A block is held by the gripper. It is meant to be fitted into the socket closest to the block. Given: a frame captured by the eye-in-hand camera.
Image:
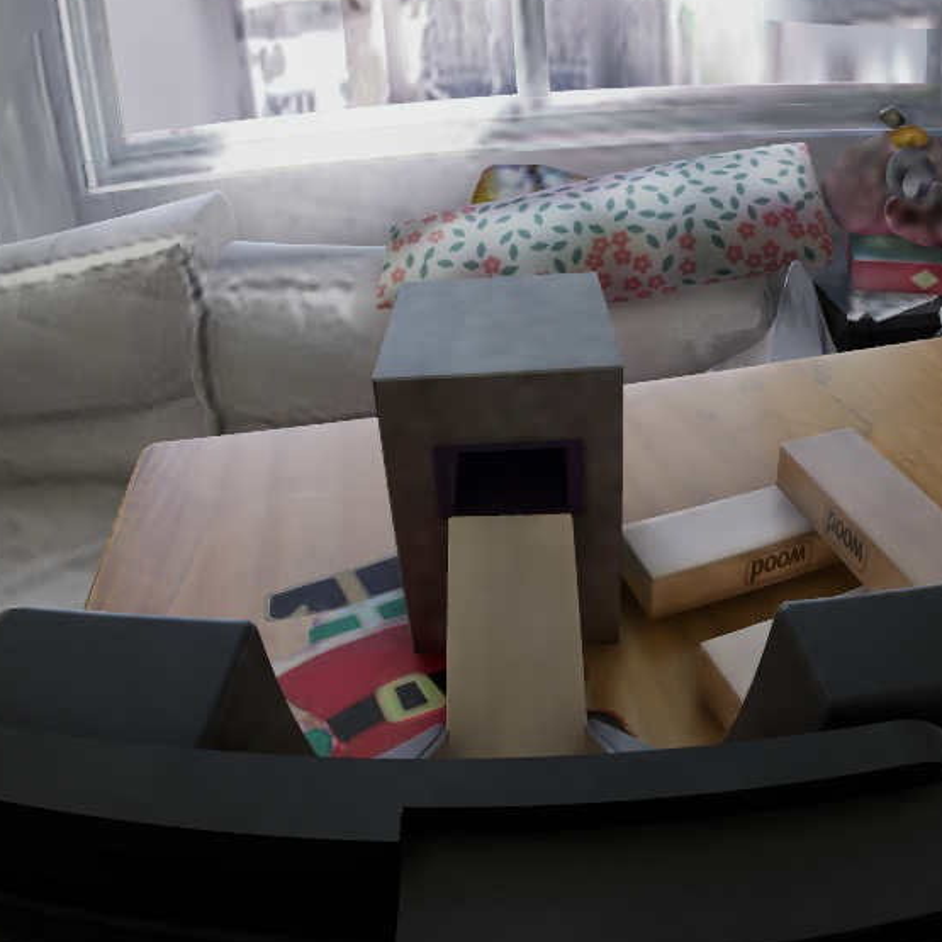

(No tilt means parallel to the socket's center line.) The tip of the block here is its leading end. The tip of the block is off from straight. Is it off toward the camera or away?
toward

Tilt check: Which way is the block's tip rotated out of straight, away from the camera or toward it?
The tip is rotated 24° toward the camera.

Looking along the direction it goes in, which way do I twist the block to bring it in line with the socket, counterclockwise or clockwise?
Twist it 2° counterclockwise.

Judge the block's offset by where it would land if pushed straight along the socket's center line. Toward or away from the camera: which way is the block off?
Away from the camera
